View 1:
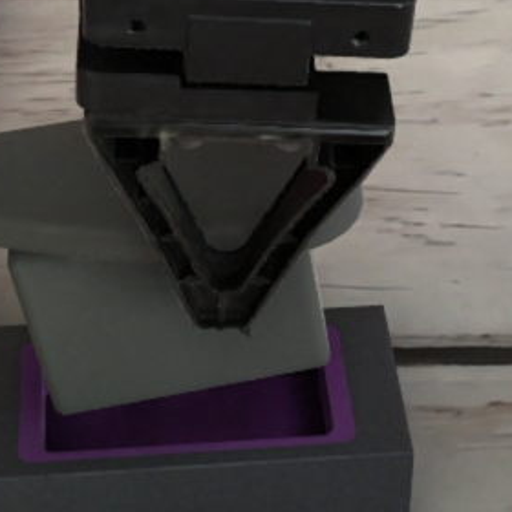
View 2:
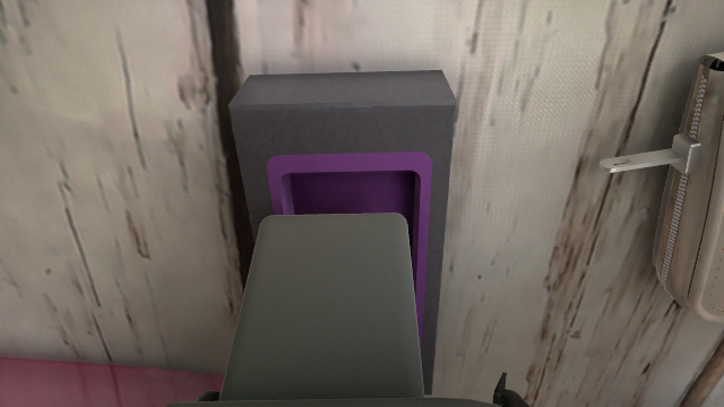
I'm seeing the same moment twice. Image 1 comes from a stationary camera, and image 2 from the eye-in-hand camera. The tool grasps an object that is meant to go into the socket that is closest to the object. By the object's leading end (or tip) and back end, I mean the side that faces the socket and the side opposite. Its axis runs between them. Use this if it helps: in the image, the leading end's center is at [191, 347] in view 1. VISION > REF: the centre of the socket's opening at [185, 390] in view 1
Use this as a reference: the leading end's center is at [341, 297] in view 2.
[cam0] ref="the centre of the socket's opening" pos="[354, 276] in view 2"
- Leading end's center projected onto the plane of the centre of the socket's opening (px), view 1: [192, 380]
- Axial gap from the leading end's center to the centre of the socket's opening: 11.6 mm
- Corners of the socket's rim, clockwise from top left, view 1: [42, 347], [318, 332], [334, 434], [40, 453]
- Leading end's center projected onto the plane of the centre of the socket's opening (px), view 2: [343, 271]

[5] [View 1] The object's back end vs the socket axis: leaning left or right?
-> Left
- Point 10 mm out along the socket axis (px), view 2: [353, 298]
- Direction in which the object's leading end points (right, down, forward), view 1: [0.14, 0.79, 0.59]
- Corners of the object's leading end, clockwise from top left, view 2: [261, 211], [405, 208], [398, 358], [297, 360]

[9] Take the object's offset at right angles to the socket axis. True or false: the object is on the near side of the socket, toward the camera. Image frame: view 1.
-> False
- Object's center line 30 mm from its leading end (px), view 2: [337, 401]
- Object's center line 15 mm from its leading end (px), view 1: [180, 304]
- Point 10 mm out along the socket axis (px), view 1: [184, 361]

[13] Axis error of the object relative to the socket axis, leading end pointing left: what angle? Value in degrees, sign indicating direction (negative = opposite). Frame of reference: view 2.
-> +0.9

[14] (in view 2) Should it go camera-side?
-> No.

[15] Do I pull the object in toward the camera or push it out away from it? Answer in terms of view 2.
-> Push it out away from the camera, 1.7 mm.
